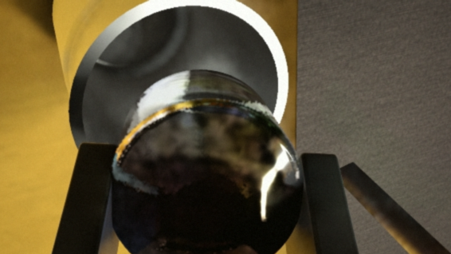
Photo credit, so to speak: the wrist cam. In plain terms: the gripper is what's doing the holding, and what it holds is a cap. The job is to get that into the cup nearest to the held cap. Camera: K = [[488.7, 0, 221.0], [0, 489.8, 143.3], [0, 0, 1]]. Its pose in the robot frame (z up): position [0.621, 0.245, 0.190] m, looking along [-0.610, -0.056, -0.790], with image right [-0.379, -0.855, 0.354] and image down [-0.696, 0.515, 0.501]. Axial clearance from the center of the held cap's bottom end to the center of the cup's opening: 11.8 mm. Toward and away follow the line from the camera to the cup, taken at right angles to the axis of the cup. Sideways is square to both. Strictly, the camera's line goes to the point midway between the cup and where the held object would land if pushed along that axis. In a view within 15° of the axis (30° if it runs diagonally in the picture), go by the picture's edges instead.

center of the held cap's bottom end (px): [199, 145]
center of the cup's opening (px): [185, 105]
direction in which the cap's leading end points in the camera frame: [-0.09, -0.35, 0.93]
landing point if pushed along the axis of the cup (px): [185, 122]
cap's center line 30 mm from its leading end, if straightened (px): [249, 223]
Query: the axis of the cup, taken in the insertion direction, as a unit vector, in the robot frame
[0.00, 0.00, -1.00]
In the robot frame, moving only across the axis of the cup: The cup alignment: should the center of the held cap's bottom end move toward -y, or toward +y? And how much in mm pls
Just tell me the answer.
-y, 2 mm
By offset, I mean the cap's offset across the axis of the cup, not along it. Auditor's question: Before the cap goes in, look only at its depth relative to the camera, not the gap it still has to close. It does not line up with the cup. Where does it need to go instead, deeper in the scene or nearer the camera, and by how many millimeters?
Nearer the camera, 4 mm
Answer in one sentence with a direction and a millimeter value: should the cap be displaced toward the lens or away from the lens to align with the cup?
It should be displaced 4 mm toward the lens.
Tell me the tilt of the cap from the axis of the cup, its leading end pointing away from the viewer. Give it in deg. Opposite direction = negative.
17.7
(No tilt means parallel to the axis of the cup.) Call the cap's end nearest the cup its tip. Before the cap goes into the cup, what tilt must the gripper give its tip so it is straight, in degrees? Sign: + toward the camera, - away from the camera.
+17.7°
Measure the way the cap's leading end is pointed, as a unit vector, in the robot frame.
[-0.29, -0.15, -0.94]
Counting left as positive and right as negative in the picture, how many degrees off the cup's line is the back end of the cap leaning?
8.0°
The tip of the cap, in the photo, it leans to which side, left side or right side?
right
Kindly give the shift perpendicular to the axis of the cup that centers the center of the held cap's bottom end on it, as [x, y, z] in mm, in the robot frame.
[4.5, -2.3, 0.0]
